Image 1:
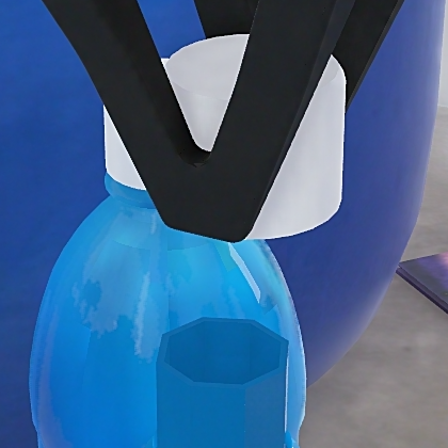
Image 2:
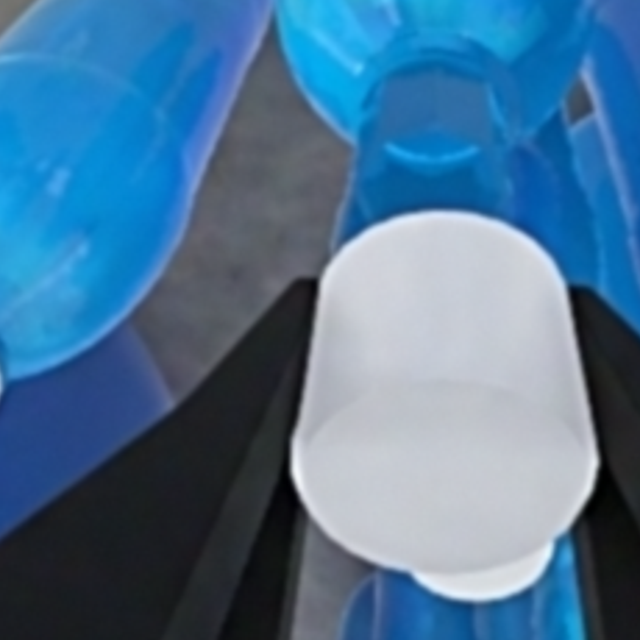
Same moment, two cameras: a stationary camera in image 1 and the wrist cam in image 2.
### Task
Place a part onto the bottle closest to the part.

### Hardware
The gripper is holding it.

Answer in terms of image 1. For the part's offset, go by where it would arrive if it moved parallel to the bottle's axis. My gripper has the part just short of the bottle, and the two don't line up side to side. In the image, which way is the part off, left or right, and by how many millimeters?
Right, 4.6 mm
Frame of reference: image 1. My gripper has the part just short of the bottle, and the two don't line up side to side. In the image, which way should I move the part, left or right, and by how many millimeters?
Left, 4.6 mm
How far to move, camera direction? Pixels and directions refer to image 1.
3.8 mm away from the camera.
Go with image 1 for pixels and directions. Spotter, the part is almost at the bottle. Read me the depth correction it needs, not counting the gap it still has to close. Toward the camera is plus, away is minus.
-3.8 mm
